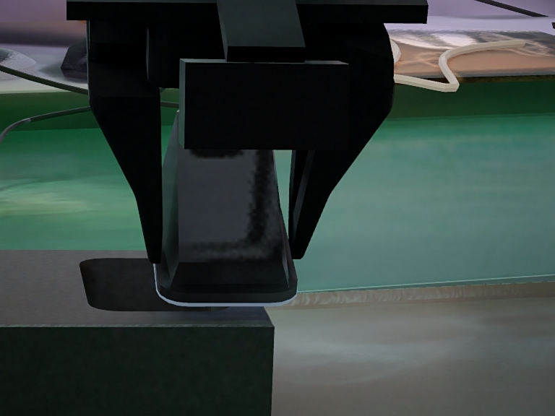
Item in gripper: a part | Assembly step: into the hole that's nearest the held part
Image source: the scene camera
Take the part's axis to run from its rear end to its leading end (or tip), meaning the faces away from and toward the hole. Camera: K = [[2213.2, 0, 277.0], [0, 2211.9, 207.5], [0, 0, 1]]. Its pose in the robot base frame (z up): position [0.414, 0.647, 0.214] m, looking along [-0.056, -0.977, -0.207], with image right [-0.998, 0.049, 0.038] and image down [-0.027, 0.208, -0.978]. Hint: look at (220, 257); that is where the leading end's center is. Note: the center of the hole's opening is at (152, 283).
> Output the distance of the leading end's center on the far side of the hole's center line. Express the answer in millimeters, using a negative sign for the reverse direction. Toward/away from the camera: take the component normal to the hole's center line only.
-0.8

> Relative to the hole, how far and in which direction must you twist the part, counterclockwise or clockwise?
Twist it 2° counterclockwise.

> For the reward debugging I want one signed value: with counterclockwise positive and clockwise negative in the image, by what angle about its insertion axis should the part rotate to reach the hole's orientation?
2°

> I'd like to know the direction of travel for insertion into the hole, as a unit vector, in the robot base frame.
[0.00, 0.00, -1.00]

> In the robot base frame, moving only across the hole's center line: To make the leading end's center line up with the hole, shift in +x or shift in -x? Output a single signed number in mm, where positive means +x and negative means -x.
21.7

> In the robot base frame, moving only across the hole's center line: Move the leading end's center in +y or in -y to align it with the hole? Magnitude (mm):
-y, 1.2 mm

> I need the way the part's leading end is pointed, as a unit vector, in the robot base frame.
[0.00, -0.23, -0.97]

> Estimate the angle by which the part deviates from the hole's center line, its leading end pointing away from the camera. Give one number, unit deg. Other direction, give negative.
14

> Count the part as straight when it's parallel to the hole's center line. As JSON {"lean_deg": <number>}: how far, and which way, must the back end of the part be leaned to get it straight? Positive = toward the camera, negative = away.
{"lean_deg": -14}
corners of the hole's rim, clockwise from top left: (77, 257), (209, 258), (235, 311), (89, 311)
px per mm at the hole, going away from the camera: 0.7
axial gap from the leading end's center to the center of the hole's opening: 9.6 mm
